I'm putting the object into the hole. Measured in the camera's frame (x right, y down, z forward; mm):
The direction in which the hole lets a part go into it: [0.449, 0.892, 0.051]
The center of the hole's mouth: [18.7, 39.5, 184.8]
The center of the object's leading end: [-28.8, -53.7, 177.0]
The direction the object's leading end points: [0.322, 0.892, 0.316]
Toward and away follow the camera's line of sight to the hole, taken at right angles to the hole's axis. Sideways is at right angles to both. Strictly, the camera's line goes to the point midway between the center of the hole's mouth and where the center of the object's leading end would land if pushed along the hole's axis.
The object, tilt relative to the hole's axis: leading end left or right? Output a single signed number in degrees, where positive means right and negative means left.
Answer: -6
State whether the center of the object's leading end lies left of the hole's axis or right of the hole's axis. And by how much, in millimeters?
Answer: 0.5 mm left
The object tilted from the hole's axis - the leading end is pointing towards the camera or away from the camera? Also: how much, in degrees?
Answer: 16 degrees away
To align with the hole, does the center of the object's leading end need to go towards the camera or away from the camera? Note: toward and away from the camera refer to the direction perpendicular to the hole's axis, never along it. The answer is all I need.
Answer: away
